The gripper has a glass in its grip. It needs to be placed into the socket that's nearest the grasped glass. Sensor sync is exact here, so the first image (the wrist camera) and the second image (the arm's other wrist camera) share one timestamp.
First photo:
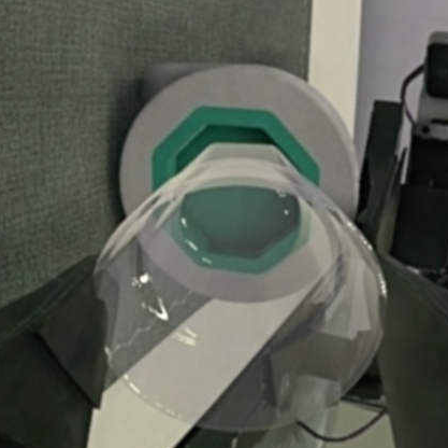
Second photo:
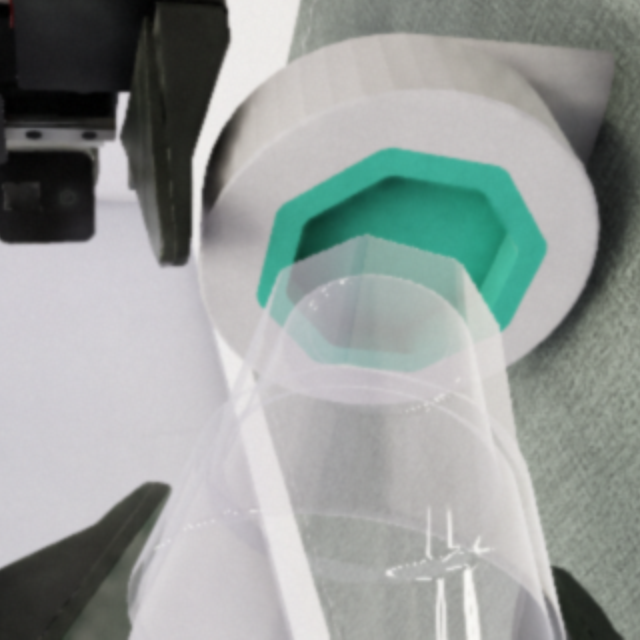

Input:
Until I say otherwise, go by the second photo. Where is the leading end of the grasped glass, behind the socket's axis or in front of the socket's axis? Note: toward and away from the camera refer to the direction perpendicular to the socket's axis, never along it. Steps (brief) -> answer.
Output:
The second photo: leading end at (379, 332), socket at (402, 273)
The first photo: leading end at (240, 213), socket at (231, 193)
Let g be the gap along the axis, d the offset away from the second photo's camera, and s the offset to the right in the second photo
s ≈ -10.3 mm
In the second photo it looks 14.3 mm out along the axis: 0.66 g + 0.75 d + 0.02 s = 14.3
In the first photo it looks 8.7 mm across the axis (right is positive): -0.89 d - 0.46 s = 8.7
Solving: g = 27.0 mm, d = -4.5 mm
=> In front
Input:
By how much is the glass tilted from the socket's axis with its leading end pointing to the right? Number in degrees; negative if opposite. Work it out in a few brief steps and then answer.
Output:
Leading end at (379, 332)
50 mm back along its center line: (361, 476)
If it were straight, that would be at (408, 482)
The difference has a component of 44.0 px to the left
At about 4.34 px/mm, that's 44.0 / 4.34 = 10.1 mm
Its tail end leans asin(10.1 / 50) = 12° that way, so its leading end points to the right
=> 12
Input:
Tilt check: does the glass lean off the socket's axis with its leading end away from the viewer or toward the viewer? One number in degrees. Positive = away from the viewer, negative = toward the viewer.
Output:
5
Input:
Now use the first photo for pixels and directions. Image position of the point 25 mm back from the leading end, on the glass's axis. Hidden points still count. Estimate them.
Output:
(240, 235)
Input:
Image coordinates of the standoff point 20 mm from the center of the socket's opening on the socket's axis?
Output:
(220, 206)
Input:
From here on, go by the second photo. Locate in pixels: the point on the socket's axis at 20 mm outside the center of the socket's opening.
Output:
(413, 318)
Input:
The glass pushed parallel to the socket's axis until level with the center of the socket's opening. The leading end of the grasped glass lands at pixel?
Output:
(367, 270)
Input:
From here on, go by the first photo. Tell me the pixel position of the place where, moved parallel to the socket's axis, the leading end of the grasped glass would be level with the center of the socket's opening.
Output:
(253, 195)
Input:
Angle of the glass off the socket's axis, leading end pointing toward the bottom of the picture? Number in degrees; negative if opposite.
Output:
0
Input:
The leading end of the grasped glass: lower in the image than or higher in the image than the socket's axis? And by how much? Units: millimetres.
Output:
0.1 mm lower
